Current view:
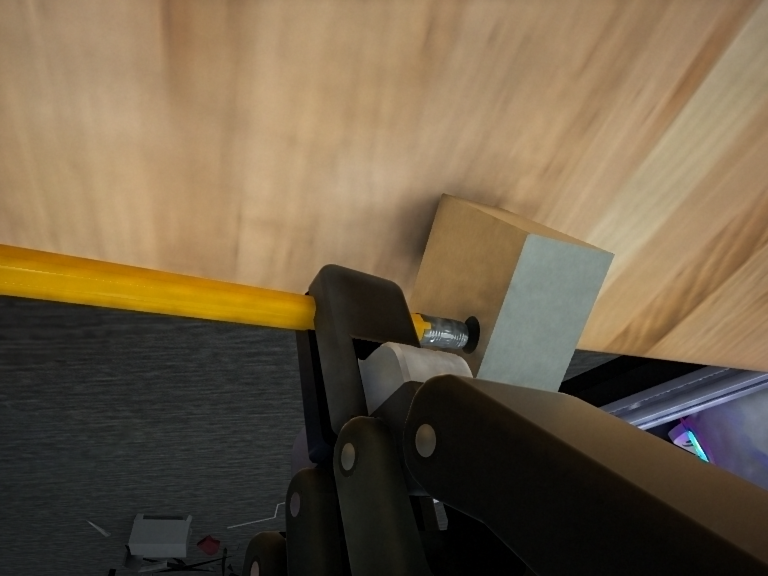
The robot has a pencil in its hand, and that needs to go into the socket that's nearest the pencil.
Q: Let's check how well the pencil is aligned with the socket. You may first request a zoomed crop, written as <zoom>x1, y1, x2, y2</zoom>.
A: <zoom>370, 270, 510, 410</zoom>
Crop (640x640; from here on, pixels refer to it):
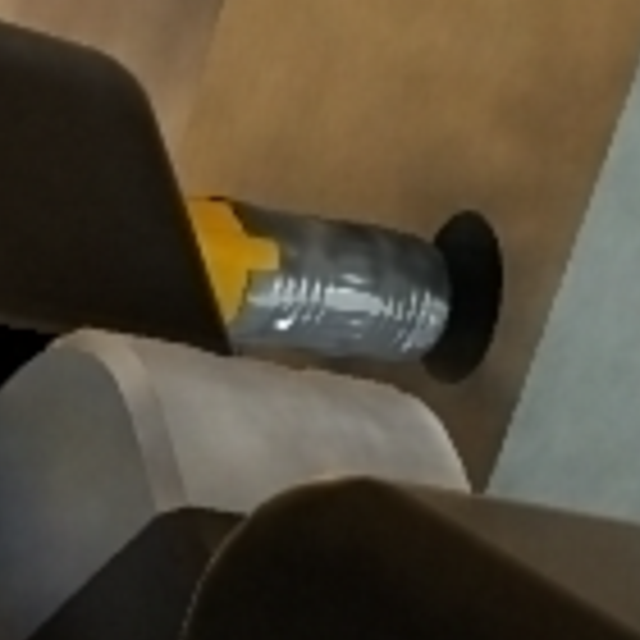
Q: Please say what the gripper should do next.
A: Tilt the pencil's rear end 19° farther from the camera, pivoting on its leading end. Then push it straight in.
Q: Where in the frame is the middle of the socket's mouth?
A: (457, 296)
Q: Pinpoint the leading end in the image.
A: (406, 298)
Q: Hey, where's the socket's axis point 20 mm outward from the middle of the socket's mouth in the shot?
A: (145, 244)
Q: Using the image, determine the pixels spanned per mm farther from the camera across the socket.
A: 8.0
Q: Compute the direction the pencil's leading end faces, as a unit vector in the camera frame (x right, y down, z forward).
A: [0.80, 0.16, 0.58]
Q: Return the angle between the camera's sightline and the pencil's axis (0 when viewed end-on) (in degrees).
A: 45
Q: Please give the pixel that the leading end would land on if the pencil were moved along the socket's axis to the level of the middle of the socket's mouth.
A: (459, 307)
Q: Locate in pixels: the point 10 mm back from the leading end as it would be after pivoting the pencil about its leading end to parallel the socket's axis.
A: (251, 272)
